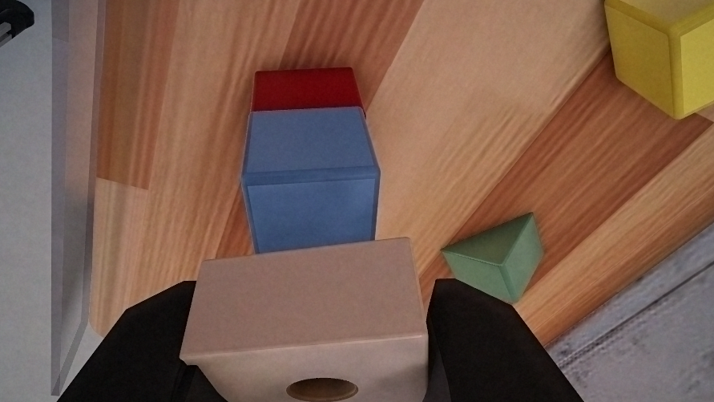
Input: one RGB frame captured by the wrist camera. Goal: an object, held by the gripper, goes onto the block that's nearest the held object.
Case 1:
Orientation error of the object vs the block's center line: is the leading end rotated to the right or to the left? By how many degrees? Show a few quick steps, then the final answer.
Leading end at (322, 300)
10 mm back along its center line: (322, 361)
If it were straight, that would be at (327, 357)
The difference has a component of 4.7 px to the left
At about 6.94 px/mm, that's 4.7 / 6.94 = 0.7 mm
Its back end leans asin(0.7 / 10) = 4° that way, so its leading end points to the right
Answer: 4° right

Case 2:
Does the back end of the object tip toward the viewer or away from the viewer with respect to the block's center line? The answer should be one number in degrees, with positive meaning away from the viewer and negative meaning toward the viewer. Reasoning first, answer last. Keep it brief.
If it were straight, the object would be seen about 53° from end-on
It's seen about 60° from end-on
Its back end leans 60 - 53 = 7° away from the viewer, so its leading end points toward the viewer
Answer: 7

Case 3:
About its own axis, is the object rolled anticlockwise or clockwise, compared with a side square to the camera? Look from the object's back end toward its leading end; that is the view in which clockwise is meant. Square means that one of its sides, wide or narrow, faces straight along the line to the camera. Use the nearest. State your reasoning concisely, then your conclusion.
Across its leading end, its midline runs from (235, 310) to (414, 291)
Square to the camera, that would run from (231, 301) to (412, 299)
So it's rolled about 11° anticlockwise
Answer: Anticlockwise

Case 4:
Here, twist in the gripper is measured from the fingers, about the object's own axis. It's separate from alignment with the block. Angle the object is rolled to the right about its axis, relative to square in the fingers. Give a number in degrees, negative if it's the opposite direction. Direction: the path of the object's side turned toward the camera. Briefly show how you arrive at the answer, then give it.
Across its leading end, its midline runs from (235, 310) to (414, 291)
Square in the fingers, that would run from (231, 304) to (413, 297)
So it's rolled about 8° to the left
Answer: -8

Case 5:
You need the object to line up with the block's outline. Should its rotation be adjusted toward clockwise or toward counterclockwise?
It should be adjusted toward clockwise.

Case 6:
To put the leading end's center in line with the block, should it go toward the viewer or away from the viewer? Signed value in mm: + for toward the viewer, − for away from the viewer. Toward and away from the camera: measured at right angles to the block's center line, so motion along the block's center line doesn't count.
-22.2

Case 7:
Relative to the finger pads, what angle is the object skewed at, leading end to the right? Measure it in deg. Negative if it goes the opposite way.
-1

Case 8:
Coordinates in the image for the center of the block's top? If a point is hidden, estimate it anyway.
(316, 277)

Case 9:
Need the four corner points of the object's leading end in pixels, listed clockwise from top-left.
(197, 259), (411, 232), (416, 332), (262, 347)

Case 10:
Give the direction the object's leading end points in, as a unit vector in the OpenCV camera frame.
[-0.02, -0.77, 0.63]

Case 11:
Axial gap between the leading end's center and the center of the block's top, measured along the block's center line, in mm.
24.1 mm

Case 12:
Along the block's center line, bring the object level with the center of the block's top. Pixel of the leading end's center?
(314, 205)

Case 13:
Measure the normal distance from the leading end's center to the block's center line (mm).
22.2

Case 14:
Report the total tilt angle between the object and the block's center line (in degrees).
9
